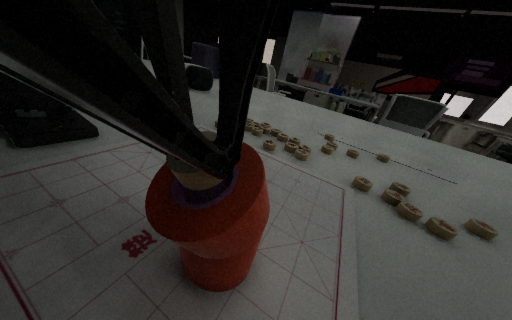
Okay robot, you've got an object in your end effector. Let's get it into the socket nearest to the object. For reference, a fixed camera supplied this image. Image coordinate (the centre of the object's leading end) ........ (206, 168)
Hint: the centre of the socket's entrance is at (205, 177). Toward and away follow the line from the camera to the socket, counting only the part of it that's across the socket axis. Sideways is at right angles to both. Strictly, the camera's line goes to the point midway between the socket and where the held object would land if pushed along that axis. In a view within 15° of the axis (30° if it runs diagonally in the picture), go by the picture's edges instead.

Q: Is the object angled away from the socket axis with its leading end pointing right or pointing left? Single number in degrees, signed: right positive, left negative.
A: -2.0
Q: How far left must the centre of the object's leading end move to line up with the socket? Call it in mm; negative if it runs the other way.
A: 2.4
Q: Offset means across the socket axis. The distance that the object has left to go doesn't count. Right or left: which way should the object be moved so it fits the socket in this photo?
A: left
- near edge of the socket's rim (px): (217, 197)
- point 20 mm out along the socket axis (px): (186, 147)
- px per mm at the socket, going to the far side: 1.5
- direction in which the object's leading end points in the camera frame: [0.10, 0.66, 0.74]
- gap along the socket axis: 4.0 mm
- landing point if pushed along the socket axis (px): (209, 173)
